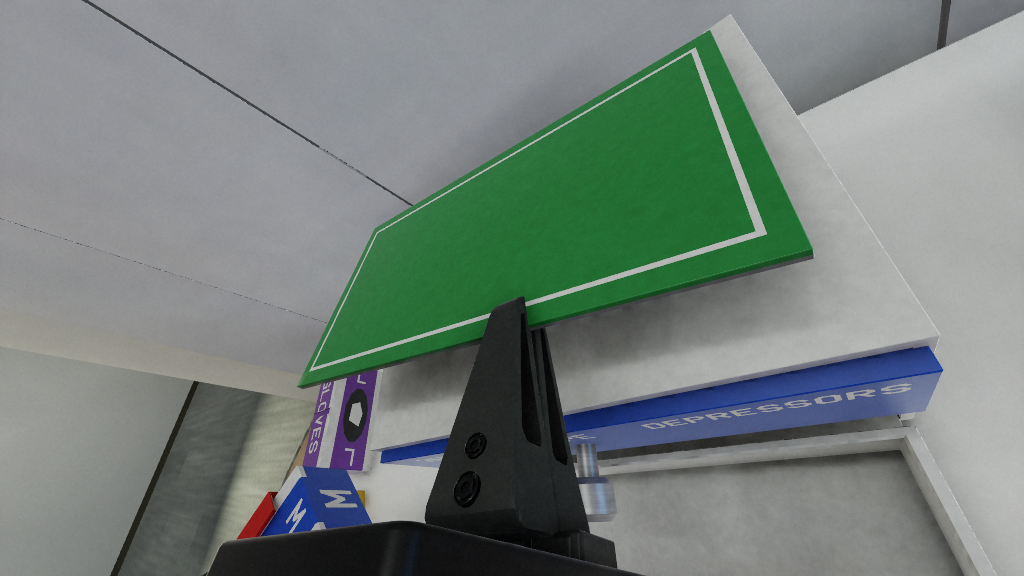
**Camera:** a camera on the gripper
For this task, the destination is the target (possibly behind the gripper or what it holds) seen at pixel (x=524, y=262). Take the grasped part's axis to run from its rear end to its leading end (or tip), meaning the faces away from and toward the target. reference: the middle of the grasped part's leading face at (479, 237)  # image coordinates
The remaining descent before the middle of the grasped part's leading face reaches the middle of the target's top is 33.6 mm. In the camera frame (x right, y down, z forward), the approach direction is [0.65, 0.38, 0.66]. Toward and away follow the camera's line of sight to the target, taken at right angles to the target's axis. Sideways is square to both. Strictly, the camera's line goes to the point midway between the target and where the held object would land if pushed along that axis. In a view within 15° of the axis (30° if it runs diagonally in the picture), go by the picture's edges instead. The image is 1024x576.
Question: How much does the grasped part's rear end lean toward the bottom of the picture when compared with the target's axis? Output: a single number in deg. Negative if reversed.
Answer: -10

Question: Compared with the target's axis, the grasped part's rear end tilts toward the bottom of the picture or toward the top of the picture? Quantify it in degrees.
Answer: Up, 10 degrees

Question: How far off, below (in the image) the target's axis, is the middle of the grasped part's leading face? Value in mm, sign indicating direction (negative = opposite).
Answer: 2.2

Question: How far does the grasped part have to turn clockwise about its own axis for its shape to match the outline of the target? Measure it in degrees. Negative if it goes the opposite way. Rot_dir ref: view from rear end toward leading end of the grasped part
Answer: -3

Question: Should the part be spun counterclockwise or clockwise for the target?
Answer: Counterclockwise

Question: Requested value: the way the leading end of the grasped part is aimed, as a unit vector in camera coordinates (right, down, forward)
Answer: [0.59, 0.54, 0.60]

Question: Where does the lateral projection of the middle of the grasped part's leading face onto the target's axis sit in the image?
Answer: (482, 234)

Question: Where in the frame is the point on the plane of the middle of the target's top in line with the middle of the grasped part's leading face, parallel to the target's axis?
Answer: (522, 266)
